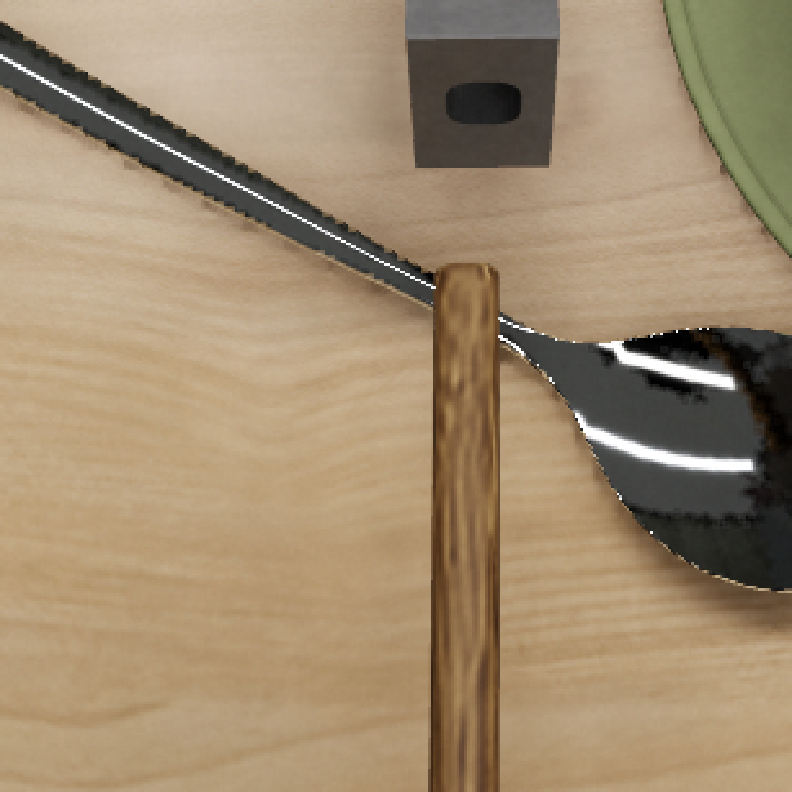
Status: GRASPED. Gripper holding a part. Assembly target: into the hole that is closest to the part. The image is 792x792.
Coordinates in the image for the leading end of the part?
(467, 274)
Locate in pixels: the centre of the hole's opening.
(483, 103)
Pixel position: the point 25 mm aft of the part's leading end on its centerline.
(466, 485)
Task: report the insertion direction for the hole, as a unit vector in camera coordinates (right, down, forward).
[0.00, -0.83, 0.56]
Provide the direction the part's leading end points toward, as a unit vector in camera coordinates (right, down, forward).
[0.01, -0.82, 0.57]
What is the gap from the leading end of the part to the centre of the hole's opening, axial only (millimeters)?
25.7
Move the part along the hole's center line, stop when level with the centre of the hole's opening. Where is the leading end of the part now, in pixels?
(465, 85)
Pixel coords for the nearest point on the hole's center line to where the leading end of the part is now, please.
(486, 290)
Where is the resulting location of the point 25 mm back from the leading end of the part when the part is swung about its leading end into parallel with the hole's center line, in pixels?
(468, 485)
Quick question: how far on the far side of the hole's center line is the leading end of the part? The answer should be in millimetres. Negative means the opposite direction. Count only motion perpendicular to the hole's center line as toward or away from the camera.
-4.0
